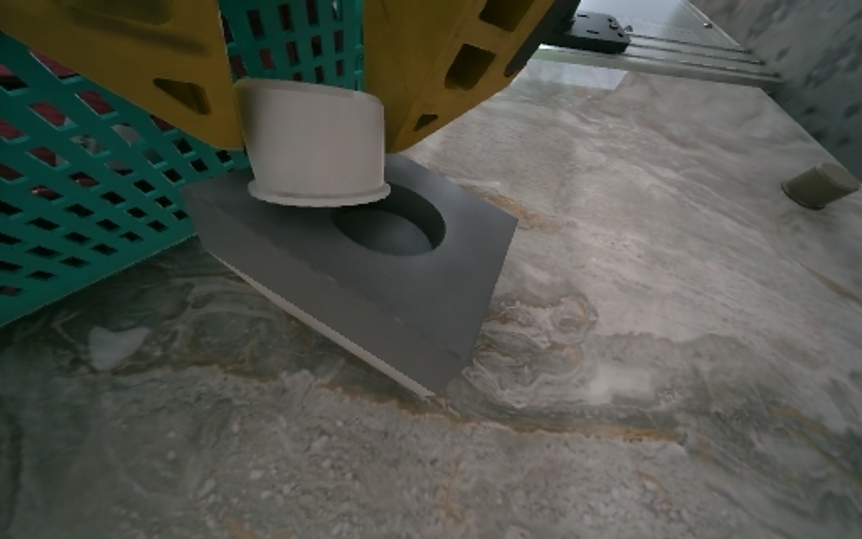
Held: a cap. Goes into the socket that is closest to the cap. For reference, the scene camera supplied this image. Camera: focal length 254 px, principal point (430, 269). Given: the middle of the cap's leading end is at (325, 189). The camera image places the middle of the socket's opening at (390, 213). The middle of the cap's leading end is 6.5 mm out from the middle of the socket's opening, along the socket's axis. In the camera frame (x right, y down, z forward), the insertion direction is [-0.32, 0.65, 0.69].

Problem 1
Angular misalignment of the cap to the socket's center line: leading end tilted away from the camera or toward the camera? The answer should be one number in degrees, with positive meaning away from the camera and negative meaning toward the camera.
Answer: -19

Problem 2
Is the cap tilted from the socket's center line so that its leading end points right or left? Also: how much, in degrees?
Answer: right, 11 degrees

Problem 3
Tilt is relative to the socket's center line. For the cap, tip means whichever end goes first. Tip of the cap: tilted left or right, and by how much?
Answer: Right by 11°

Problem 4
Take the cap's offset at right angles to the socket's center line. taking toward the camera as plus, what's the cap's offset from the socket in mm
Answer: +5 mm

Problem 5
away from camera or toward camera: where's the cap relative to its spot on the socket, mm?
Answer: toward camera, 5 mm

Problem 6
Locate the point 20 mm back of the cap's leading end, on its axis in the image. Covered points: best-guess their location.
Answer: (314, 96)

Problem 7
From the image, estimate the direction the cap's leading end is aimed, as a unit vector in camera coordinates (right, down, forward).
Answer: [-0.08, 0.87, 0.48]

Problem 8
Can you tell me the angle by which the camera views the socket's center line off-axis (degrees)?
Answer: 55 degrees

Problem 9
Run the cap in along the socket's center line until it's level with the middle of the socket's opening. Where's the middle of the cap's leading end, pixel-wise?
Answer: (324, 209)

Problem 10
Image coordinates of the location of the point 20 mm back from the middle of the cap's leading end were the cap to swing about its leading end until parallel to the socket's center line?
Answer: (329, 103)

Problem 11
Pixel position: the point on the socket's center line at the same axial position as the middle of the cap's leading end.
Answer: (395, 195)

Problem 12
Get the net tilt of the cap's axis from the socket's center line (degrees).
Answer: 22 degrees

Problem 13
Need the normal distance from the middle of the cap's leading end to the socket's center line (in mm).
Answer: 19 mm
